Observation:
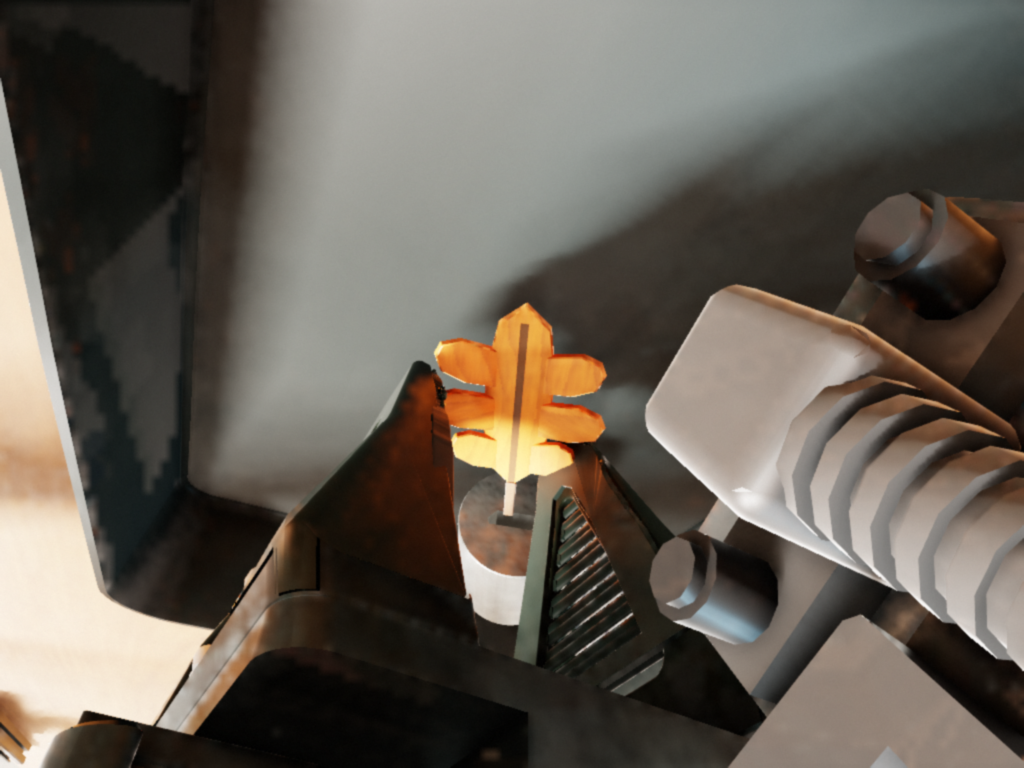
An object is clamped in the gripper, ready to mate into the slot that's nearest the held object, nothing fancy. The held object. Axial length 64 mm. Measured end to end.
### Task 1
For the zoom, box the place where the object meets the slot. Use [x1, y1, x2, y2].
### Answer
[370, 370, 600, 600]
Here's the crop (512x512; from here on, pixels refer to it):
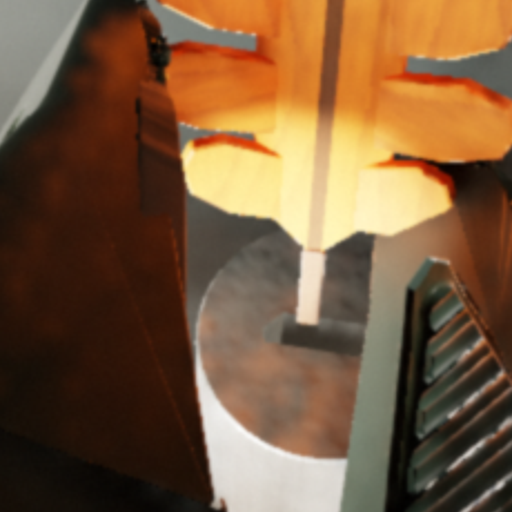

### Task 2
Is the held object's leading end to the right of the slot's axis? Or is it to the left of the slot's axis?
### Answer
Left

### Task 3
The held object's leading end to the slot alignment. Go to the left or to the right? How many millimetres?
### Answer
2.4 mm right

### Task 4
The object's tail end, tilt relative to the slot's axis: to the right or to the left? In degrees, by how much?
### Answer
1° left

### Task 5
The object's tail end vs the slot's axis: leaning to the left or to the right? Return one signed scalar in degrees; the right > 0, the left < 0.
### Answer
-1

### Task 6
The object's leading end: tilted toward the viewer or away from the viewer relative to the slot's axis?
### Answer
Toward
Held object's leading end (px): [308, 318]
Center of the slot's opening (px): [328, 335]
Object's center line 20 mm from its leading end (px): [318, 202]
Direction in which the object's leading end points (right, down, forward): [-0.06, 0.72, 0.69]
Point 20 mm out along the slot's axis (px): [340, 247]
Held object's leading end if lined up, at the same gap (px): [329, 323]
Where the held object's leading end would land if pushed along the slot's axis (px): [307, 330]
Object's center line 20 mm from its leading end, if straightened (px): [319, 227]
